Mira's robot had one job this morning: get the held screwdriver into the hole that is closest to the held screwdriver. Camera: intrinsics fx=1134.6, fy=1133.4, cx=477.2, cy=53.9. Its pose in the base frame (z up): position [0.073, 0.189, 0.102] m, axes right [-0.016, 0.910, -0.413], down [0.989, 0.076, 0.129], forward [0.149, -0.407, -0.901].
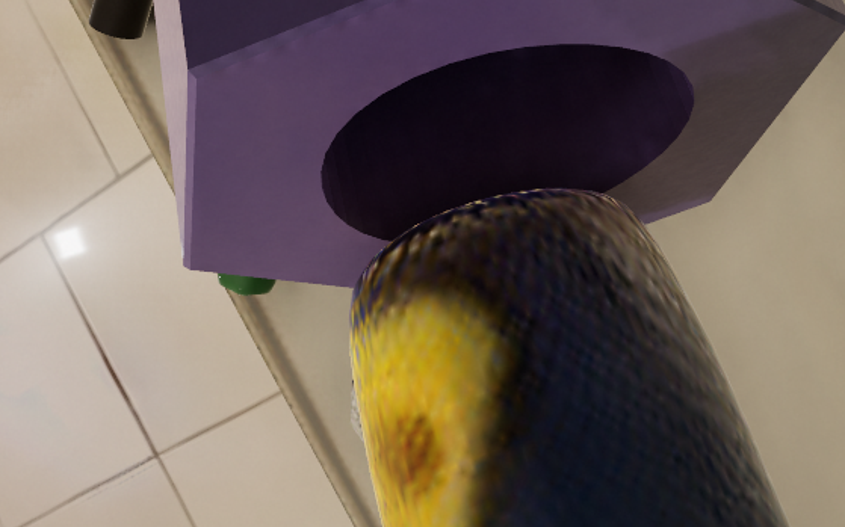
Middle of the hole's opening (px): (506, 153)
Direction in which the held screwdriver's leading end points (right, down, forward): [-0.31, -0.84, 0.44]
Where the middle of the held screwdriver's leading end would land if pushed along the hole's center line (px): (469, 201)
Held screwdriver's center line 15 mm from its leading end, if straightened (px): (520, 389)
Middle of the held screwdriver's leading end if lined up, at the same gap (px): (514, 180)
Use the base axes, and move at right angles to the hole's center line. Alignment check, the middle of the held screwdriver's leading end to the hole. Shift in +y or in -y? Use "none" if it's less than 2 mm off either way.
+y
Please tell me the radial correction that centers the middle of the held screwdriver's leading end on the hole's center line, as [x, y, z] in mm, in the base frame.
[-5.8, 5.0, 3.5]
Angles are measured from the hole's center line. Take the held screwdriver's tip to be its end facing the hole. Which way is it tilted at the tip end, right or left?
left
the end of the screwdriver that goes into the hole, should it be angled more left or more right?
right
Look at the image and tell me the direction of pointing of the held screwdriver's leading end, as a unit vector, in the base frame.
[-0.76, -0.53, -0.38]
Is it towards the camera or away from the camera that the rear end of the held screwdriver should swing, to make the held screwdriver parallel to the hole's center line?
Towards
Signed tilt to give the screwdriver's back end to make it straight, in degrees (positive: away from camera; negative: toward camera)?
-6°
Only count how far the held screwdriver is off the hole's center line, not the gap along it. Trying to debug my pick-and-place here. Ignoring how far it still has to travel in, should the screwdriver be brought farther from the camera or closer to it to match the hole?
Closer
